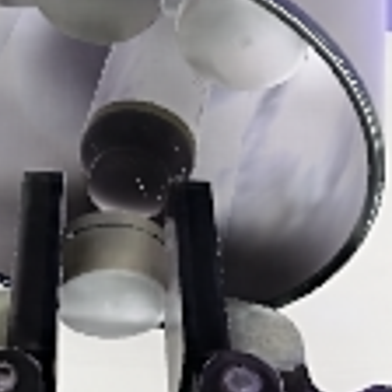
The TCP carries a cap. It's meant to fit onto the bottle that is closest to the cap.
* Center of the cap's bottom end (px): (111, 247)
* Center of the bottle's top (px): (126, 192)
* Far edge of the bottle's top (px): (119, 217)
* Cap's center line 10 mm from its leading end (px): (111, 291)
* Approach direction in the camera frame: [0.21, -0.70, 0.69]
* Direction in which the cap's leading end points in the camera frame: [0.00, -0.73, 0.69]
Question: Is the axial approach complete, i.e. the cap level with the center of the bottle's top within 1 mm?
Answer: No
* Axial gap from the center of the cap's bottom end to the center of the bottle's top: 16.1 mm
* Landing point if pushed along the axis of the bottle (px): (128, 186)
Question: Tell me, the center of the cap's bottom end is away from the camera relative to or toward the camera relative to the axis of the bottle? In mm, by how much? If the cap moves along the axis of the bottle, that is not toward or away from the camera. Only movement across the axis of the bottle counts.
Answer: Toward, 1.6 mm
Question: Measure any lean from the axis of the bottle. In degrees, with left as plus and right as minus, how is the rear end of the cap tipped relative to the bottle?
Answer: -12°
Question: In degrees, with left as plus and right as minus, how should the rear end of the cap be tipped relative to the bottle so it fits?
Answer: +12°
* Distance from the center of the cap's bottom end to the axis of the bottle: 1.6 mm
